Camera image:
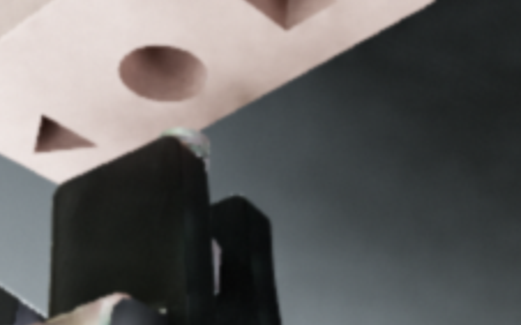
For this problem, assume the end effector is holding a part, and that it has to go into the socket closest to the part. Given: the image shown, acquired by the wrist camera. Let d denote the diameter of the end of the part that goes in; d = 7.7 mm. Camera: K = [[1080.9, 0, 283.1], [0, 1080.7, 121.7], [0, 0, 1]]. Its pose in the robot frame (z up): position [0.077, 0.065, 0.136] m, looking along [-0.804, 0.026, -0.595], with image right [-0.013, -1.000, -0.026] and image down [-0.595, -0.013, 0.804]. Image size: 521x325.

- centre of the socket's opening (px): (163, 74)
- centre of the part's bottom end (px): (183, 142)
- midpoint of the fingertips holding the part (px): (161, 203)
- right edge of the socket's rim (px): (208, 79)
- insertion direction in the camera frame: [0.03, -0.80, 0.59]
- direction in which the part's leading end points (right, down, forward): [0.02, -0.84, 0.55]
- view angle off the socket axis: 51°
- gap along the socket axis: 7.1 mm
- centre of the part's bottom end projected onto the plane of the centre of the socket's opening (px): (187, 103)
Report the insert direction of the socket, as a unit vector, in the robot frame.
[0.00, 0.00, -1.00]
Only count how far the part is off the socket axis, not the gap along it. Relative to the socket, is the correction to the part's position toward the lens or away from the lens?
Toward the lens
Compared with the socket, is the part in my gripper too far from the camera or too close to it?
It's too far from the camera.
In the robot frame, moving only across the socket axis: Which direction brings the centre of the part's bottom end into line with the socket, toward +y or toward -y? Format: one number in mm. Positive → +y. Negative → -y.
+2.9
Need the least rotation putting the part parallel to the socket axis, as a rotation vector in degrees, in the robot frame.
[0, 3, 0]
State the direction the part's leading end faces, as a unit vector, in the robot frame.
[0.06, 0.00, -1.00]
